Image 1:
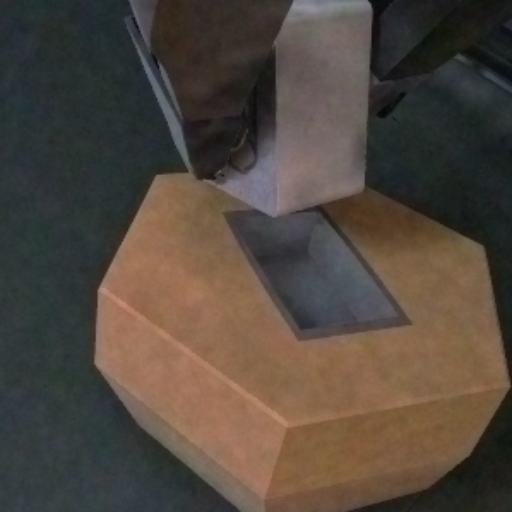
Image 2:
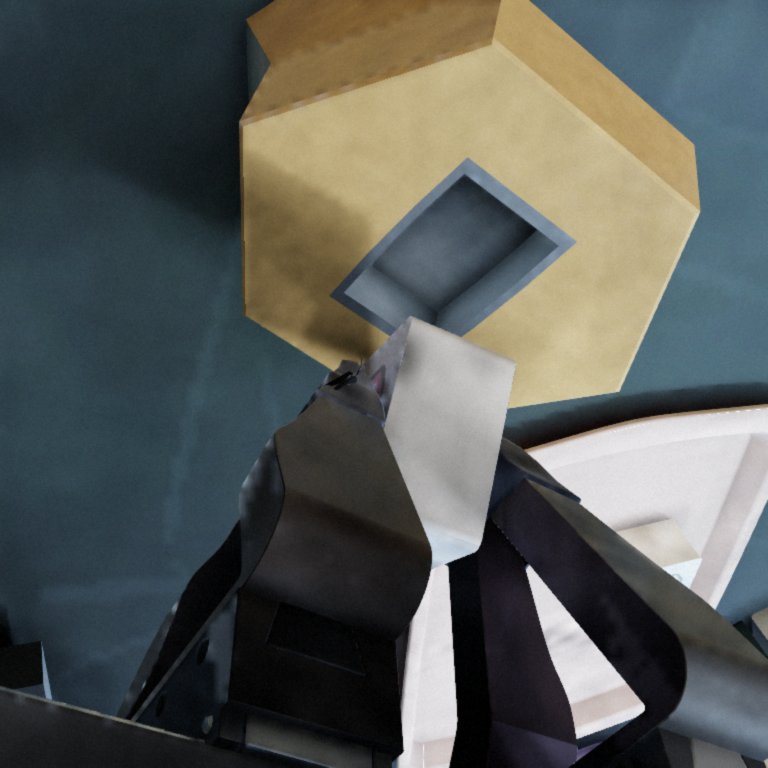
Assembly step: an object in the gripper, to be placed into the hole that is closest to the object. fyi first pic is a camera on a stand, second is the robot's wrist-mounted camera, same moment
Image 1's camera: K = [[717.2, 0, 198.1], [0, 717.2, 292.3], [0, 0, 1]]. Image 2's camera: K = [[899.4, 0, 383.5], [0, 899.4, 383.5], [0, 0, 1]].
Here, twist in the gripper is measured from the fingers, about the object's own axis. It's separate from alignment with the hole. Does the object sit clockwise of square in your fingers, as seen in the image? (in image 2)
No
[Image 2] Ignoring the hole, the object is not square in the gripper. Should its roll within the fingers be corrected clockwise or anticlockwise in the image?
Clockwise
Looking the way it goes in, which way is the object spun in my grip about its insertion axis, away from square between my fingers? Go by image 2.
Counterclockwise
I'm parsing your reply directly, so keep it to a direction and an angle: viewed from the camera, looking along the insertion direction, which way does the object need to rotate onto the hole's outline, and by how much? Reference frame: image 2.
clockwise 10°
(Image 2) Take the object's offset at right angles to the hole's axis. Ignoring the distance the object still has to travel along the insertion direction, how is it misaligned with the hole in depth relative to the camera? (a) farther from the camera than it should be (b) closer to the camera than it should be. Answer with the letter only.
a
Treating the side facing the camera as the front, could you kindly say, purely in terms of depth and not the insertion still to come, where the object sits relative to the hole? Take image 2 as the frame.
Behind it
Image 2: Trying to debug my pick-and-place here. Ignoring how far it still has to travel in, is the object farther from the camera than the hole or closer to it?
Farther
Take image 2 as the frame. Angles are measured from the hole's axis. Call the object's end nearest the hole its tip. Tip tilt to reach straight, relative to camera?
16° away from the camera.
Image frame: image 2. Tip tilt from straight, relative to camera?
16° toward the camera.
